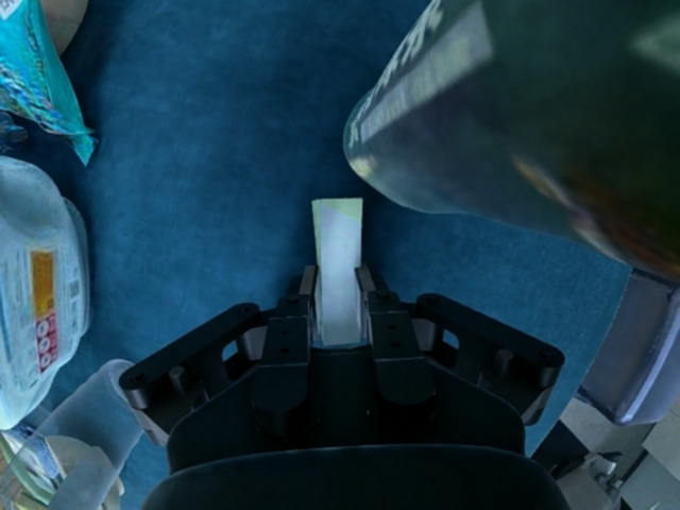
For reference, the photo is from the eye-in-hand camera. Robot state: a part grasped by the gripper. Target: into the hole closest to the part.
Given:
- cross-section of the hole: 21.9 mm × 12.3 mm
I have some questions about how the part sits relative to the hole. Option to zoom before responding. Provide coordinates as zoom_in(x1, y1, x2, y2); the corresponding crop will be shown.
zoom_in(210, 200, 410, 400)
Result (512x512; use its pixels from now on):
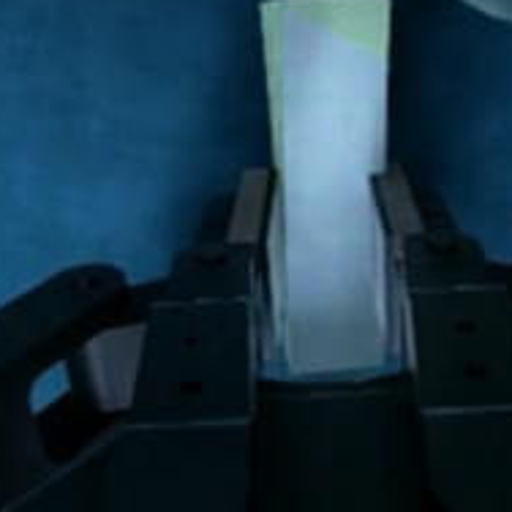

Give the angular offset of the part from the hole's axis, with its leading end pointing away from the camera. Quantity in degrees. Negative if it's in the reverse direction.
-1

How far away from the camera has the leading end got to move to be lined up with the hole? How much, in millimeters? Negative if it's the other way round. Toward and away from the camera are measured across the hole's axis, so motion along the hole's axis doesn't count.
-7.4

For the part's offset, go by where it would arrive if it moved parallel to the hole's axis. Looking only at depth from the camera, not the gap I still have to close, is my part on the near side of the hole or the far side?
It's on the far side.

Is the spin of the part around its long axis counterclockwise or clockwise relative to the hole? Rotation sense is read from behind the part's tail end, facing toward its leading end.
counterclockwise

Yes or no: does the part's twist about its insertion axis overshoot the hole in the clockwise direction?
No

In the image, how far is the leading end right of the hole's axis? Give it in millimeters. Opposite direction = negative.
+0.4

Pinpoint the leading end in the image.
[333, 361]

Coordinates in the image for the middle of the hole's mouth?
[331, 395]

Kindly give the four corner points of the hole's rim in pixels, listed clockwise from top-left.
[278, 382], [381, 379], [388, 409], [277, 412]

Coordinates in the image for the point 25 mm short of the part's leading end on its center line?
[332, 250]

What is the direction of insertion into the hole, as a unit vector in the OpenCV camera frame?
[0.00, 0.98, 0.21]

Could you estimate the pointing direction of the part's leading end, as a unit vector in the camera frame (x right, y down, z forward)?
[0.01, 0.98, 0.20]

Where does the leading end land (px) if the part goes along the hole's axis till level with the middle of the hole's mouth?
[333, 378]
